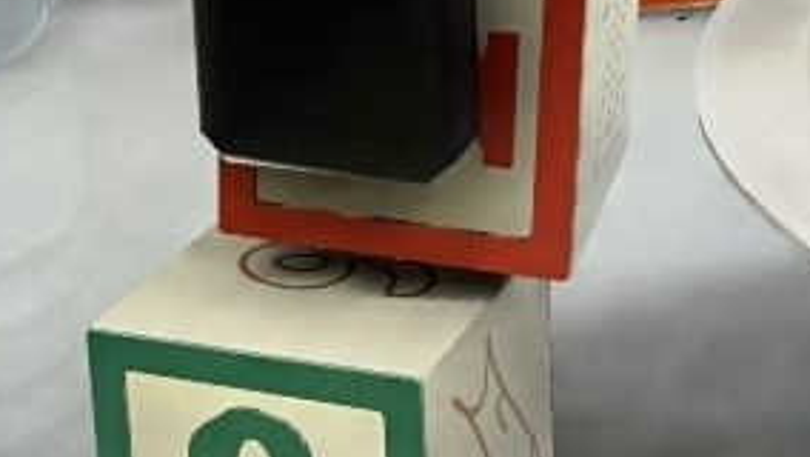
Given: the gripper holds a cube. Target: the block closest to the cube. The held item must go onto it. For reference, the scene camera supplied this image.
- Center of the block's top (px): (324, 278)
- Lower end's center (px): (432, 188)
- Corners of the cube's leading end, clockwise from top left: (317, 108), (629, 146), (570, 285), (215, 234)
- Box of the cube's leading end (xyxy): [215, 108, 629, 285]
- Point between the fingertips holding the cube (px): (425, 89)
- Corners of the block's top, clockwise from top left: (80, 327), (244, 196), (552, 232), (423, 380)
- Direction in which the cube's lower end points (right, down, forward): [0.00, 0.94, 0.34]
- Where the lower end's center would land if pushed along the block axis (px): (434, 234)
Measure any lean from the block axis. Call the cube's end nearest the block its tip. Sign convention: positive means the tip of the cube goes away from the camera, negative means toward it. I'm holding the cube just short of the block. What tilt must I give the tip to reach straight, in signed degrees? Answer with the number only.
-2
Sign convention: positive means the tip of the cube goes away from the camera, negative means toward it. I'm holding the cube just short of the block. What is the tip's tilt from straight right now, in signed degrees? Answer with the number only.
2
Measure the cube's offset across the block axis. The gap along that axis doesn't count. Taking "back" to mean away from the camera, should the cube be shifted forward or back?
forward
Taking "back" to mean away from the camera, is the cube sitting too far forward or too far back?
too far back
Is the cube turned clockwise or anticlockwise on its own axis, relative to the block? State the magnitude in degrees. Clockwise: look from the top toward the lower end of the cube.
8° anticlockwise
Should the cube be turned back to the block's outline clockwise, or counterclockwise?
clockwise
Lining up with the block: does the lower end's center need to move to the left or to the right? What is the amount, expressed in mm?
9.6 mm left
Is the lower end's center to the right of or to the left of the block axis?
Right
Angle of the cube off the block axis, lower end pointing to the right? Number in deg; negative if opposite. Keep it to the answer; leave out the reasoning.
-4
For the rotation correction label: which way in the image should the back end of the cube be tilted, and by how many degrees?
Left, 4°
